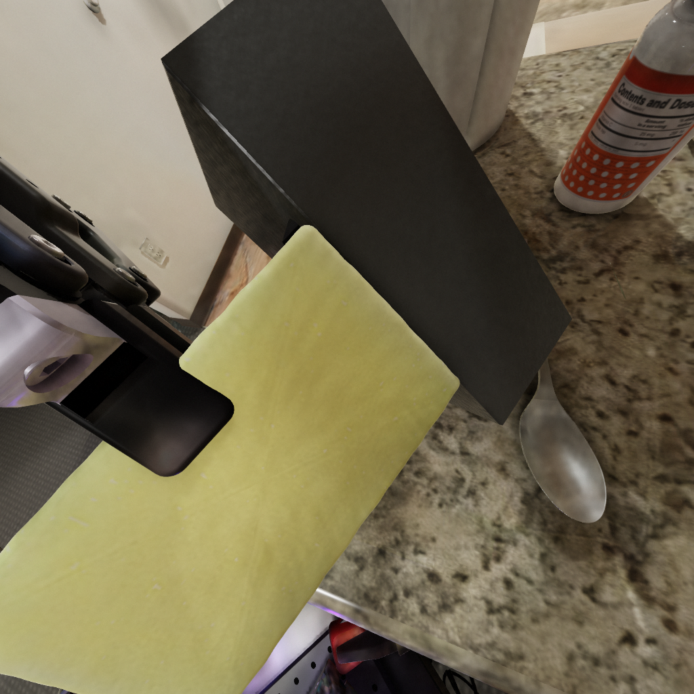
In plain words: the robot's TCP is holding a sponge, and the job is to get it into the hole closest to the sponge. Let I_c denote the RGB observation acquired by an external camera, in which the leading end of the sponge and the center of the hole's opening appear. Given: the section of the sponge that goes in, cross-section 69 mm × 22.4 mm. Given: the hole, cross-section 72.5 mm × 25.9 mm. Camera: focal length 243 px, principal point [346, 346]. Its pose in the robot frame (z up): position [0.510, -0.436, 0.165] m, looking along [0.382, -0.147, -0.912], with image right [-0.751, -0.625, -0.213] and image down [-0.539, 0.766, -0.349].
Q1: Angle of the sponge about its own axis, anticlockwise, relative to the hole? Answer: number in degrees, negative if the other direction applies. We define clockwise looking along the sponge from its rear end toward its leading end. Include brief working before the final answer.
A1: Across its leading end, its midline runs from [304, 233] to [442, 374]
Matched to the hole, that would run from [305, 232] to [441, 373]
So it's rolled about 2° anticlockwise
So: +2
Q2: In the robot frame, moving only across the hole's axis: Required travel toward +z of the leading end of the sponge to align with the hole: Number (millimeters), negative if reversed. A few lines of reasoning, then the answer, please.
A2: Move to the right ≈ -8.2 mm, along [-0.91, 0.00, -0.41]
Move away from the viewer ≈ 13.4 mm, along [0.41, 0.00, -0.91]
z: -8.2 × -0.41 + 13.4 × -0.91 = -8.8 mm
So: -8.8
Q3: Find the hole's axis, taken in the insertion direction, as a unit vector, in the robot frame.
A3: [0.00, -1.00, 0.00]
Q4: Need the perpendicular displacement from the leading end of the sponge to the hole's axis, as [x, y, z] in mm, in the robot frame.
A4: [13.0, 0.0, -8.9]
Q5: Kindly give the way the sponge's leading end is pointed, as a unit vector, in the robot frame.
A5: [0.00, -1.00, 0.00]
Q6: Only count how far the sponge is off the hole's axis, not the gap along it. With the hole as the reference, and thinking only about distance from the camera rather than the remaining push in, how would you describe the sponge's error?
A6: Closer to the camera than the target
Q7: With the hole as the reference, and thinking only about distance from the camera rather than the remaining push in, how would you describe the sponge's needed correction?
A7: Further from the camera
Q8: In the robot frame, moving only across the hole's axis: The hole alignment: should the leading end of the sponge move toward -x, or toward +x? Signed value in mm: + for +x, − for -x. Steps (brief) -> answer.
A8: Move to the right ≈ -8.2 mm, along [-0.91, 0.00, -0.41]
Move away from the viewer ≈ 13.4 mm, along [0.41, 0.00, -0.91]
x: -8.2 × -0.91 + 13.4 × 0.41 = 13.0 mm
So: +13.0
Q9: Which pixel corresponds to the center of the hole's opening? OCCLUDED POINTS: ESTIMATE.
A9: [358, 305]
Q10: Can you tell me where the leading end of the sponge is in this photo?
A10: [382, 312]
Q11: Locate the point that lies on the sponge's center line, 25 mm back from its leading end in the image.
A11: [334, 371]
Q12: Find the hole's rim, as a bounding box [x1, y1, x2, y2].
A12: [281, 215, 436, 367]
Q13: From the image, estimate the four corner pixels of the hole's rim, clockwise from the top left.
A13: [290, 215], [436, 367], [399, 358], [281, 242]
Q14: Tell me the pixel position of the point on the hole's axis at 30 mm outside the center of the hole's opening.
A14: [308, 365]
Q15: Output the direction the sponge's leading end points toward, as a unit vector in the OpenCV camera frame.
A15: [0.63, -0.77, 0.15]
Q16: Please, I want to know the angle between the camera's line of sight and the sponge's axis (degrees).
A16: 70
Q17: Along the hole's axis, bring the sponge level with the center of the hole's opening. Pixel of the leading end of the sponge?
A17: [384, 310]
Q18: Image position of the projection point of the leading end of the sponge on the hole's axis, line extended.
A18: [357, 307]
